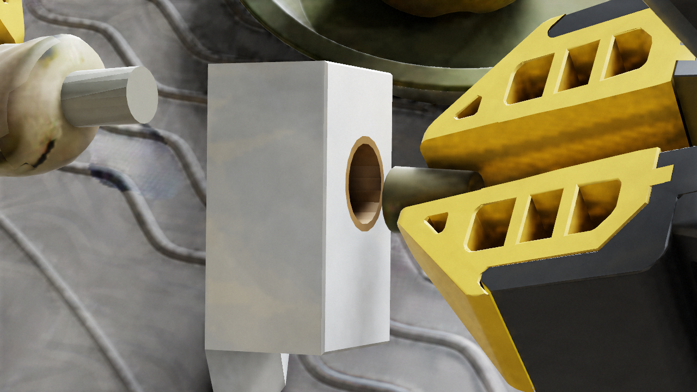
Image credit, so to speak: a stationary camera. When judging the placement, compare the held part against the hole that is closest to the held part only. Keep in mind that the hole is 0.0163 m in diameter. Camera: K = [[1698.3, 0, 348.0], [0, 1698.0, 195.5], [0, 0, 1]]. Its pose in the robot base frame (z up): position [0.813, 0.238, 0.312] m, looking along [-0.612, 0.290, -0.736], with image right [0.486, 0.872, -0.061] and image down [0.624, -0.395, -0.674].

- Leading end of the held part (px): (394, 199)
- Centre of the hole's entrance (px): (365, 183)
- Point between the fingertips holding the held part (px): (413, 191)
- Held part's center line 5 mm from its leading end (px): (416, 200)
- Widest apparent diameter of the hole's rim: 80 px
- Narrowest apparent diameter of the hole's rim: 33 px
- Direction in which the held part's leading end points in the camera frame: [-0.91, -0.02, 0.42]
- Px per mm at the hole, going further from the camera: 2.0
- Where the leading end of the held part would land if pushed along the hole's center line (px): (375, 199)

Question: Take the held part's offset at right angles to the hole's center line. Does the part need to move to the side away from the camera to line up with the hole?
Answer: No

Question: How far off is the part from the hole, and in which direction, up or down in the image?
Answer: 3 mm down

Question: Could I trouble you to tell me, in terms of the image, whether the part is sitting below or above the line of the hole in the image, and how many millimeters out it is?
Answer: Below, 3 mm

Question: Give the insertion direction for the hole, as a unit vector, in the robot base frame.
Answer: [-0.70, -0.67, -0.24]

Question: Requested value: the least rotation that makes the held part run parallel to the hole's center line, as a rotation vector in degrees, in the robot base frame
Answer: [0, 0, 1]
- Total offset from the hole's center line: 0.006 m
